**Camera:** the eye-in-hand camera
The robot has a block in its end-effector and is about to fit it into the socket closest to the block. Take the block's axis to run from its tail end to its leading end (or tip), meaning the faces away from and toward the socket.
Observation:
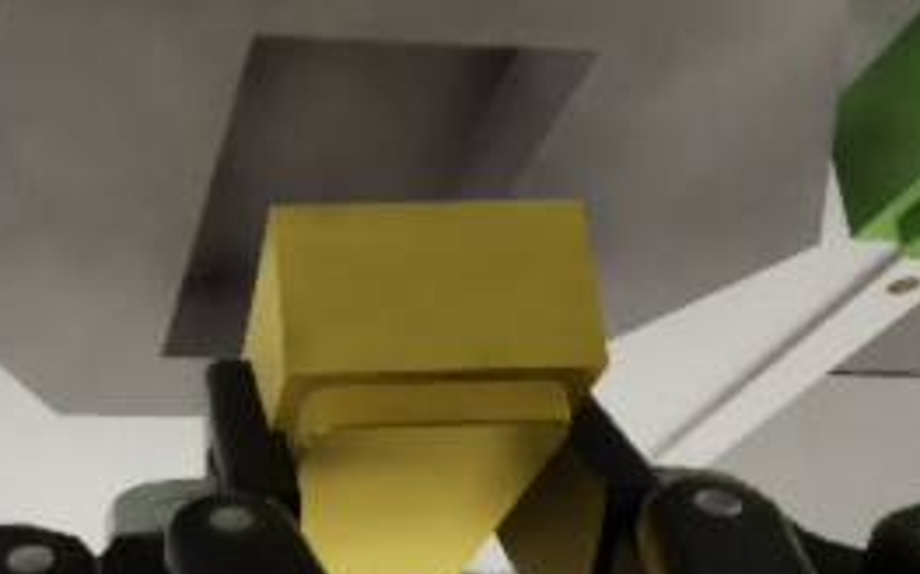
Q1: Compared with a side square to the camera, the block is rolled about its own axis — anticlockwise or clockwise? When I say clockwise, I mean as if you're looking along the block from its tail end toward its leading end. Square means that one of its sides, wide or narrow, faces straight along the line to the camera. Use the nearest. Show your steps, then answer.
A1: Across its leading end, its midline runs from [242, 355] to [495, 349]
Square to the camera, that would run from [242, 369] to [500, 334]
So it's rolled about 13° clockwise
Final answer: clockwise

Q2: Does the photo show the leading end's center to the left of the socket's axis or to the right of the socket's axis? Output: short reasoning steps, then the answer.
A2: Leading end at [369, 352], socket at [340, 232]
Gap along the axis ≈ 14.3 mm
Pushed straight in, it lands at [358, 253]
Its miss has a component of 16.2 px to the right
Scale that way ≈ 8.02 px/mm
Offset = 16.2 / 8.02 = 2.0 mm
Final answer: right

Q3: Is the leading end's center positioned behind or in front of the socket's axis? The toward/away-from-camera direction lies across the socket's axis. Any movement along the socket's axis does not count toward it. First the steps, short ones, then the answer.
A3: Leading end at [369, 352], socket at [340, 232]
Gap along the axis ≈ 14.3 mm
Pushed straight in, it lands at [358, 253]
Its miss has a component of 23.0 px away from the viewer
Scale that way ≈ 4.21 px/mm
Offset = 23.0 / 4.21 = 5.5 mm
Final answer: behind

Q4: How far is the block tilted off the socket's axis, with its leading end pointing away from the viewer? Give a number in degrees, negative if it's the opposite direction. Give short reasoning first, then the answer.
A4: If it were straight, the block would be seen about 63° from end-on
It's seen about 62° from end-on
Its tail end leans 63 - 62 = 1° toward the viewer, so its leading end points away from the viewer
Final answer: +1

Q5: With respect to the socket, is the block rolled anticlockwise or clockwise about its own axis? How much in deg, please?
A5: 6 deg anticlockwise

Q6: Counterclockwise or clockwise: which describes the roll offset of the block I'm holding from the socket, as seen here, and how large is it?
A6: Counterclockwise, 6°.
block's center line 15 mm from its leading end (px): [380, 462]
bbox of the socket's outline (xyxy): [160, 33, 601, 362]
